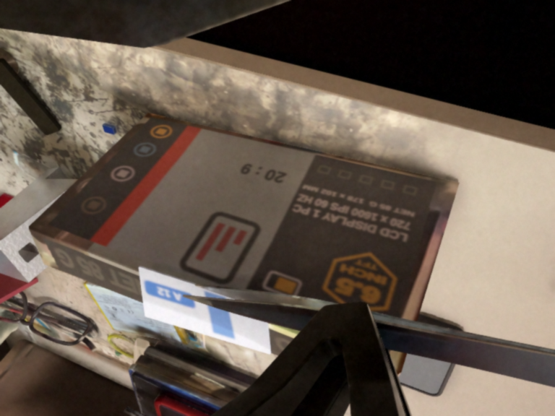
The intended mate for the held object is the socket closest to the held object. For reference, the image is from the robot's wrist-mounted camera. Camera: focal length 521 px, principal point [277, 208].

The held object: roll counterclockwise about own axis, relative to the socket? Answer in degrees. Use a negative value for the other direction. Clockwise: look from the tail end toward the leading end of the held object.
-6
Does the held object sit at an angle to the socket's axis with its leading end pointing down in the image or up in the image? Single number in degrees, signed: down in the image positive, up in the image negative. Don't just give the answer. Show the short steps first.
Leading end at [189, 290]
50 mm back along its center line: [280, 309]
If it were straight, that would be at [280, 312]
The difference has a component of 2.5 px up in the image
At about 3.01 px/mm, that's 2.5 / 3.01 = 0.8 mm
Its tail end leans asin(0.8 / 50) = 1° that way, so its leading end points down in the image
Answer: 1
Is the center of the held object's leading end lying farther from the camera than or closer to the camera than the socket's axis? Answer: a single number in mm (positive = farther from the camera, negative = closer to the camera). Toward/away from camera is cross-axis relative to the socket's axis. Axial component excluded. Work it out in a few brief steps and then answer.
Leading end at [189, 290], socket at [29, 252]
Gap along the axis ≈ 151.1 mm
Pushed straight in, it lands at [35, 253]
Its miss has a component of 6.3 px farther from the camera
Scale that way ≈ 1.68 px/mm
Offset = 6.3 / 1.68 = 3.8 mm
Answer: 3.8
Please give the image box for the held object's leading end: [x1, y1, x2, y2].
[182, 283, 196, 296]
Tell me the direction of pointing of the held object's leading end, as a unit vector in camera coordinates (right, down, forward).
[-0.73, -0.02, 0.68]
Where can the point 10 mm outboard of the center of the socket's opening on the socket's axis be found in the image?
[36, 253]
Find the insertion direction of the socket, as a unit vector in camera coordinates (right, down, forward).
[-0.73, -0.04, 0.68]
